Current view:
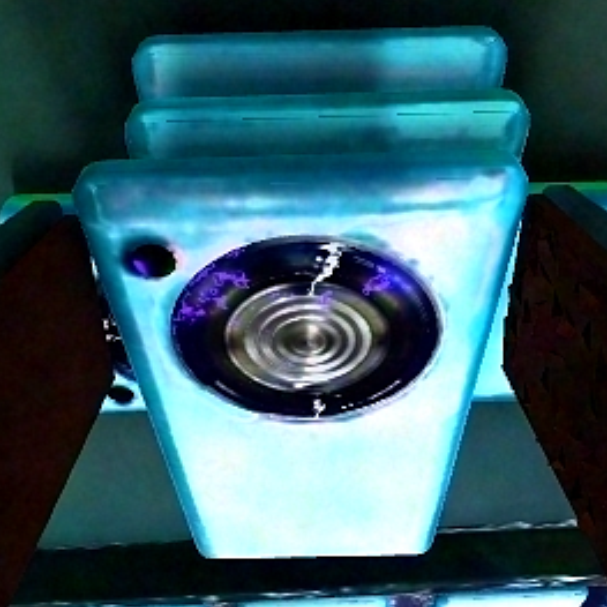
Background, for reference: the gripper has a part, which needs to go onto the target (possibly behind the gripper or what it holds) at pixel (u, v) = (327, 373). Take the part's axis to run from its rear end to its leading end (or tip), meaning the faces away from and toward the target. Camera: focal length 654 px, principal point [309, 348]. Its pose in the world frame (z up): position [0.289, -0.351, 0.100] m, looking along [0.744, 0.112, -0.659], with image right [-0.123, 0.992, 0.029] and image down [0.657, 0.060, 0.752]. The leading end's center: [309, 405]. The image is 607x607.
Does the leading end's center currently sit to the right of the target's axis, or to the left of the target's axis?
Left

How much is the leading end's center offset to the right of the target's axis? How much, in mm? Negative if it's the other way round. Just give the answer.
-4

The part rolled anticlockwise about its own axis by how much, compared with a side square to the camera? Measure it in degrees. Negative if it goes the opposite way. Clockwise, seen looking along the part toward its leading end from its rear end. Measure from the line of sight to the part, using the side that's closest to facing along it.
1

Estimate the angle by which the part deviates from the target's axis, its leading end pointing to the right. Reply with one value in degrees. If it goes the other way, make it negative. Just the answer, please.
1

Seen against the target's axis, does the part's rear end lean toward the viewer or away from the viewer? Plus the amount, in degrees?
0°

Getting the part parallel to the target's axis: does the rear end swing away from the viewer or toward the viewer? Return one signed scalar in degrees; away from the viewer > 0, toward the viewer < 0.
0

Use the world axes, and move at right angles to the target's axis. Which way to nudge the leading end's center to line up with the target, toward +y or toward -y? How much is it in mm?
+y, 4 mm

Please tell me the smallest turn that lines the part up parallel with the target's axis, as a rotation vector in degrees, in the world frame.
[-1, 0, 0]

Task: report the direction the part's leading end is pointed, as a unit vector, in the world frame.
[-0.01, 0.02, -1.00]

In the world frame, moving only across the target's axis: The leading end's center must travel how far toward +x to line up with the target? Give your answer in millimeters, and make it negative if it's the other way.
0
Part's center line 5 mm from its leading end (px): [309, 428]
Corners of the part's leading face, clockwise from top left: [72, 156], [526, 143], [428, 531], [201, 536]
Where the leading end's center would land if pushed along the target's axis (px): [308, 373]
